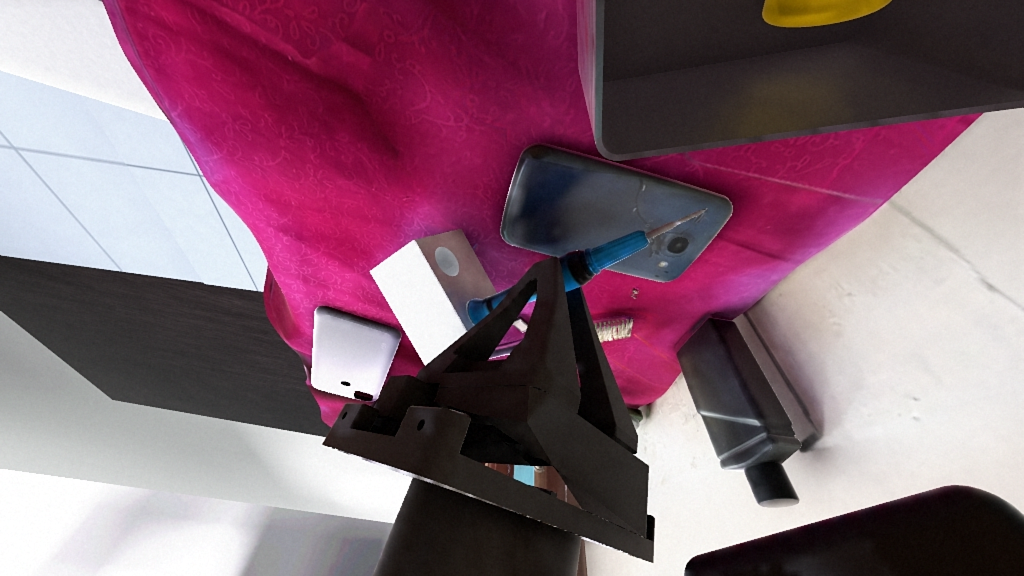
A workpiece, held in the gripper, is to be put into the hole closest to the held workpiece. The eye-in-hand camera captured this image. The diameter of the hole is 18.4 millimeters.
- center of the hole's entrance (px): x=477, y=313
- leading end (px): x=477, y=313
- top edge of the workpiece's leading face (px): x=471, y=299
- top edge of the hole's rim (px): x=470, y=299
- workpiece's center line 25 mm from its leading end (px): x=512, y=298
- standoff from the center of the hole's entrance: 1 mm
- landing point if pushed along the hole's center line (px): x=475, y=314
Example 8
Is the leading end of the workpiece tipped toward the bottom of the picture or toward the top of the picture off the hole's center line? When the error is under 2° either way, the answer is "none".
none
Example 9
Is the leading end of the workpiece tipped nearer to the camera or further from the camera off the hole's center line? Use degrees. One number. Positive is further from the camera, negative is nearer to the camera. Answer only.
+1
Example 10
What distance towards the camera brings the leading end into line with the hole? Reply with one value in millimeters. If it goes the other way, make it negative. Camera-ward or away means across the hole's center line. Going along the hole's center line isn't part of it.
-2
